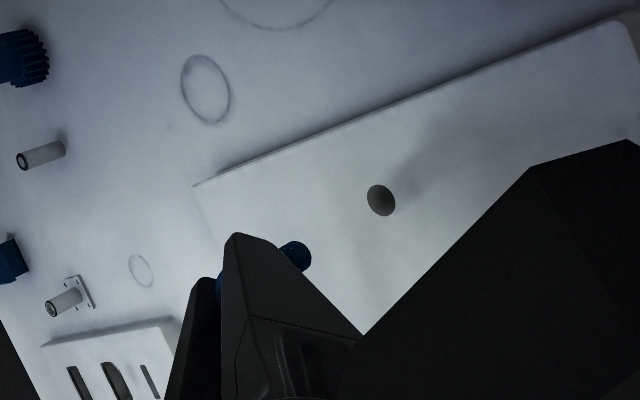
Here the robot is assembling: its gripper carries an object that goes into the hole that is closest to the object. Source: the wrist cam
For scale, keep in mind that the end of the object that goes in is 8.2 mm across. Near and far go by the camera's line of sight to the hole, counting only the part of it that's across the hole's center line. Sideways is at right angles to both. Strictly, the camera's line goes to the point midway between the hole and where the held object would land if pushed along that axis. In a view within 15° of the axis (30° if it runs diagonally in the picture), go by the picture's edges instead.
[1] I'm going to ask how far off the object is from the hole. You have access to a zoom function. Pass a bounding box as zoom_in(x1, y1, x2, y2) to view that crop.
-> zoom_in(260, 140, 440, 320)
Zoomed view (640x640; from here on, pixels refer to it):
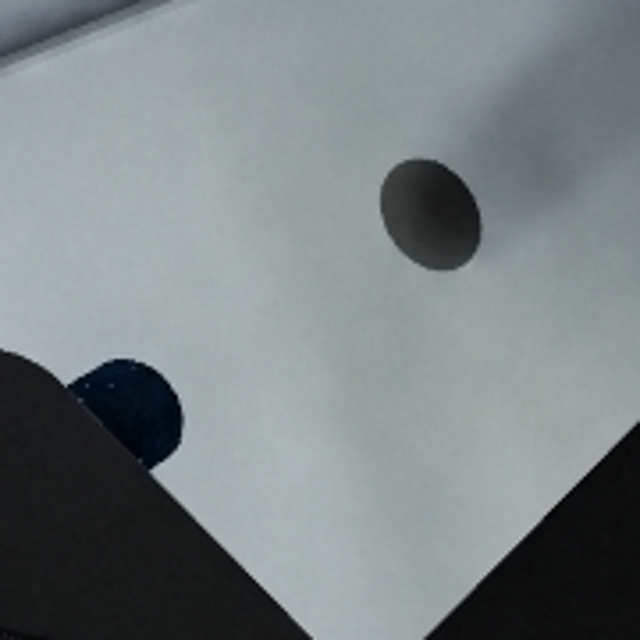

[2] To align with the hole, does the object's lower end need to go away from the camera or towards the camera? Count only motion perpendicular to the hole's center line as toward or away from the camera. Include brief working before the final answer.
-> Leading end at (132, 412), hole at (429, 215)
Gap along the axis ≈ 27.7 mm
Pushed straight in, it lands at (351, 269)
Its miss has a component of 94.5 px away from the camera
Scale that way ≈ 9.66 px/mm
Offset = 94.5 / 9.66 = 9.8 mm
Answer: Towards

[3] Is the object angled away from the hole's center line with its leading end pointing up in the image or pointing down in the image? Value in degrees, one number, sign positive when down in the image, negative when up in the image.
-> 0

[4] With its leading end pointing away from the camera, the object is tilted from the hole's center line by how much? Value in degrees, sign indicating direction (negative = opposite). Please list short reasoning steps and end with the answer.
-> Leading end at (132, 412)
10 mm back along its center line: (63, 456)
If it were straight, that would be at (42, 471)
The difference has a component of 23.2 px towards the camera
At about 9.4 px/mm, that's 23.2 / 9.4 = 2.5 mm
Its back end leans asin(2.5 / 10) = 14° that way, so its leading end points away from the camera
Answer: 14
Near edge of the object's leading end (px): (173, 385)
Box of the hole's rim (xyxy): [380, 160, 479, 270]
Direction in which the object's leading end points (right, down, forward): [0.44, -0.23, 0.87]
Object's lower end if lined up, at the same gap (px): (211, 358)
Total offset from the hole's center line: 9.8 mm
